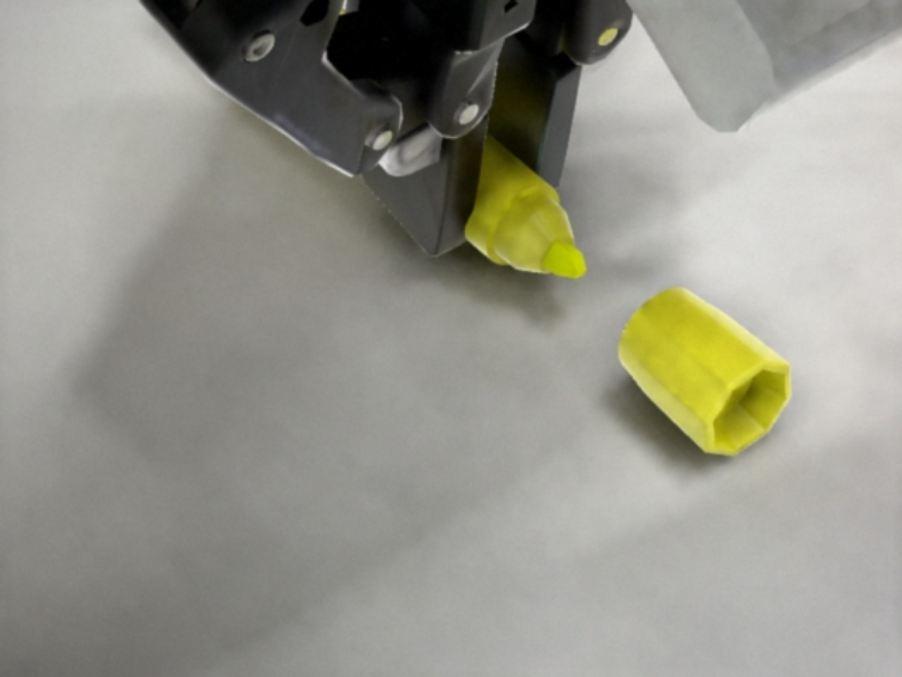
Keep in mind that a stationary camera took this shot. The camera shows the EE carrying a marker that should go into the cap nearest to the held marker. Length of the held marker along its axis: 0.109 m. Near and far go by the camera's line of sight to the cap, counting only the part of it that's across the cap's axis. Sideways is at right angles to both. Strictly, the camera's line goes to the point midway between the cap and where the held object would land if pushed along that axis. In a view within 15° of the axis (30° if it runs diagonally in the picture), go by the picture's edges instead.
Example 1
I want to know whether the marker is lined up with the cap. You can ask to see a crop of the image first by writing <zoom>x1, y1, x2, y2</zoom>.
<zoom>470, 200, 740, 470</zoom>
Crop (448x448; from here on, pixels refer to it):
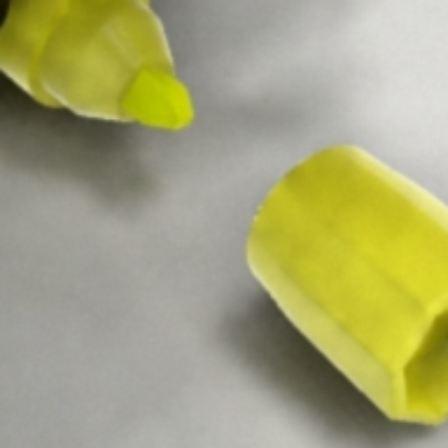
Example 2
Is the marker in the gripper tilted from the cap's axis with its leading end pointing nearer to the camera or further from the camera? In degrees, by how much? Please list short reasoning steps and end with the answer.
Leading end at [187, 127]
20 mm back along its center line: [61, 19]
If it were straight, that would be at [65, 19]
The difference has a component of 3.4 px nearer to the camera
At about 5.73 px/mm, that's 3.4 / 5.73 = 0.6 mm
Its rear end leans asin(0.6 / 20) = 2° that way, so its leading end points further from the camera
So: 2° further
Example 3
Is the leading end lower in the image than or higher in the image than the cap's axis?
lower
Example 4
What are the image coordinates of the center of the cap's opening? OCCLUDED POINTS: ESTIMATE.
[308, 212]
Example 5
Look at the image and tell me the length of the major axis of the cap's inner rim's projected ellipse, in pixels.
149
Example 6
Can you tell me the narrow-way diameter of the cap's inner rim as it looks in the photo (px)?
80
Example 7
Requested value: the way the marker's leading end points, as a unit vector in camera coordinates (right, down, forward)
[0.62, 0.56, -0.55]
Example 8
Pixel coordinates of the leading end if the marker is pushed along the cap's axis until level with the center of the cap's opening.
[293, 221]
